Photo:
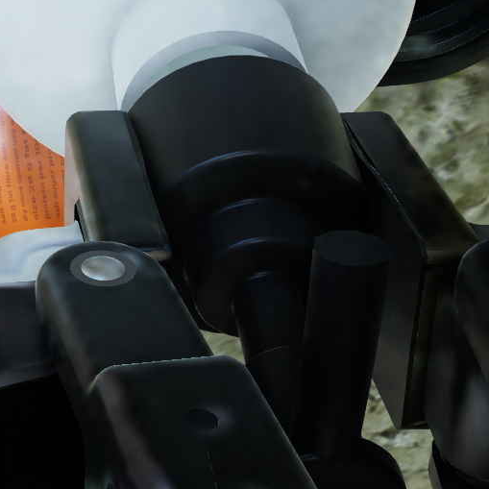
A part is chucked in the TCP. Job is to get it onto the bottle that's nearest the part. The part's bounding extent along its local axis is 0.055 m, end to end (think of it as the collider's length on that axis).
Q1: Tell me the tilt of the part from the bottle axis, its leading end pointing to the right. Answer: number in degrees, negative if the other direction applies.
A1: 0
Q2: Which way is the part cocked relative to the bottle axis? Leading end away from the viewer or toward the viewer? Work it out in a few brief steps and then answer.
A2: If it were straight, the part would be seen about 35° from end-on
It's seen about 39° from end-on
Its back end leans 39 - 35 = 4° away from the viewer, so its leading end points toward the viewer
Answer: toward
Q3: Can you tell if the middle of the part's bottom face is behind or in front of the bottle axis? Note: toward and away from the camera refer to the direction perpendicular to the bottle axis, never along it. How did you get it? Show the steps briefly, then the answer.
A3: Leading end at [227, 146], bottle at [217, 116]
Gap along the axis ≈ 2.9 mm
Pushed straight on, it lands at [224, 133]
Its miss has a component of 17.9 px away from the viewer
Scale that way ≈ 6.72 px/mm
Offset = 17.9 / 6.72 = 2.7 mm
Answer: behind
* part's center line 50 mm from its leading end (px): [310, 473]
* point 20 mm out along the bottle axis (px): [241, 213]
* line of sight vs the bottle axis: 34°
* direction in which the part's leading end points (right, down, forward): [-0.04, -0.62, 0.79]
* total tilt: 4°
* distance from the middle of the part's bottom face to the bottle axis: 2.7 mm
